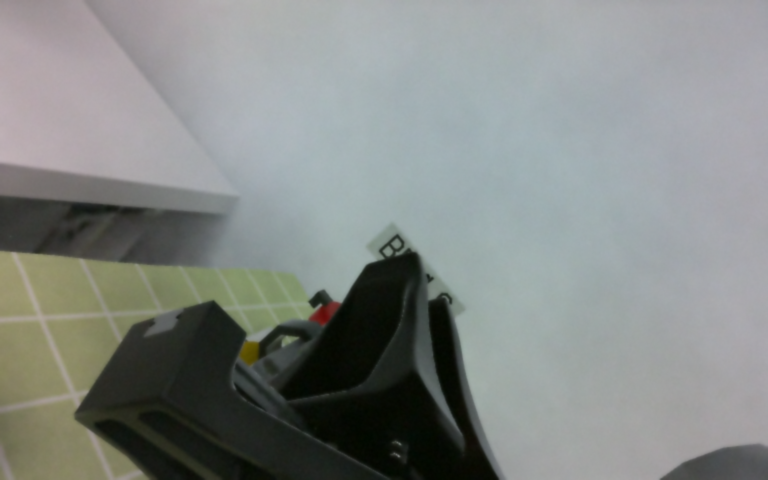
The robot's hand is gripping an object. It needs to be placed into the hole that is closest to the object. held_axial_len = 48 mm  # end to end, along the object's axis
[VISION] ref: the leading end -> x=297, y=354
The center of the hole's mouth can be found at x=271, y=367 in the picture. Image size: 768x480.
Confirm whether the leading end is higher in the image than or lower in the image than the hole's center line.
Lower
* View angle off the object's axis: 65°
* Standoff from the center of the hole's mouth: 10.0 mm
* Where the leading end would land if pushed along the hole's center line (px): x=279, y=370
